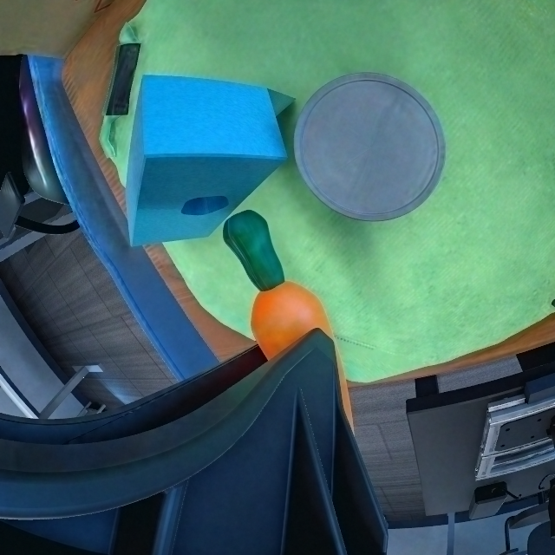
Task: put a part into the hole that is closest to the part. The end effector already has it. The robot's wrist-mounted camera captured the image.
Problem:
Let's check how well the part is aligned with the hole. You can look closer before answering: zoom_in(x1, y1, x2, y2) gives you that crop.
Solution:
zoom_in(100, 110, 390, 400)
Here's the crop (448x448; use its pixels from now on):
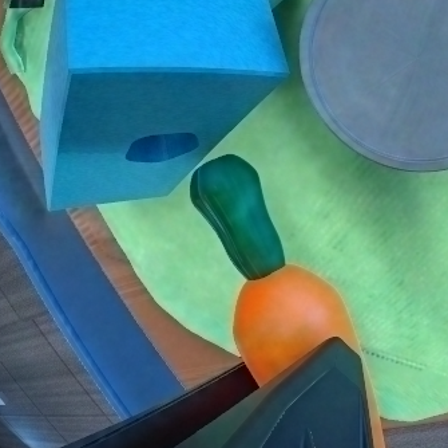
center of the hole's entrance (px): (161, 148)
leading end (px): (212, 160)
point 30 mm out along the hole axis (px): (185, 269)
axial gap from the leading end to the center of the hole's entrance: 0.57 cm
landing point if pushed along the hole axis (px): (207, 139)
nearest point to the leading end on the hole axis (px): (165, 170)

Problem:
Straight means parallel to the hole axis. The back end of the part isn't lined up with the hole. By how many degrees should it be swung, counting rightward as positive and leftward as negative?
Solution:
-13°

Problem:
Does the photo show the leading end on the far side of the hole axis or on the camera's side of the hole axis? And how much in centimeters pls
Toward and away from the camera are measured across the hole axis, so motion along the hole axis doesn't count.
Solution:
0.05 cm to the far side

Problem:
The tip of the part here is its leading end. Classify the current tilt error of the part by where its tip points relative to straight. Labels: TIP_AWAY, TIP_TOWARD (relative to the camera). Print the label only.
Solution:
TIP_TOWARD

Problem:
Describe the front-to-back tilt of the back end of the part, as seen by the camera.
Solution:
Leaning away from the camera
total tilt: 16°
